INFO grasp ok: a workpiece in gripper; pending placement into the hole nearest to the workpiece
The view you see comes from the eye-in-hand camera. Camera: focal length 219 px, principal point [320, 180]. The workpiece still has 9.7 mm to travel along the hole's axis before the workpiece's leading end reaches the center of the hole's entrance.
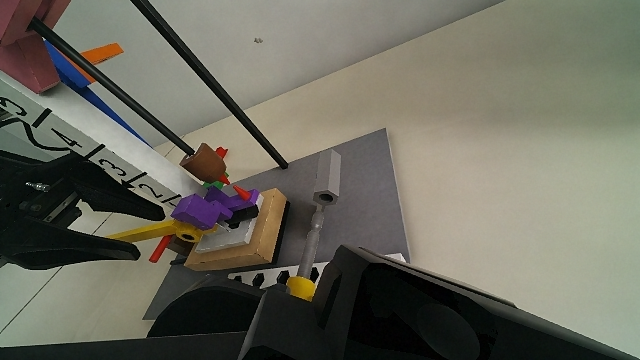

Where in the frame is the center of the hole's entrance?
[325, 198]
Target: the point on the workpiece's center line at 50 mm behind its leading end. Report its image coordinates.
[298, 292]
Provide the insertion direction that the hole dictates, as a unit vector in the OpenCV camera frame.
[0.10, -0.74, 0.66]
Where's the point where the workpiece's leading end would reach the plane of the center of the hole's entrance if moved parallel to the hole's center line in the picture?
[320, 200]
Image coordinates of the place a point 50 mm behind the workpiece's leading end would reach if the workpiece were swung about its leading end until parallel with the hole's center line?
[309, 296]
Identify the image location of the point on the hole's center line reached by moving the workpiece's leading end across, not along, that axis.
[324, 210]
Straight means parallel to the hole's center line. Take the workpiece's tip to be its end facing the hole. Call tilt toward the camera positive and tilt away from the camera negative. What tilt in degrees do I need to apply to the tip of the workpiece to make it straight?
+4°
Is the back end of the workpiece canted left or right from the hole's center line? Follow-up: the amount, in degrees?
left, 6°
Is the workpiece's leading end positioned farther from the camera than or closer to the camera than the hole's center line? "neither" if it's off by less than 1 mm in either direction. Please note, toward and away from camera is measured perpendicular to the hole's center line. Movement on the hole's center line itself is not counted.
farther
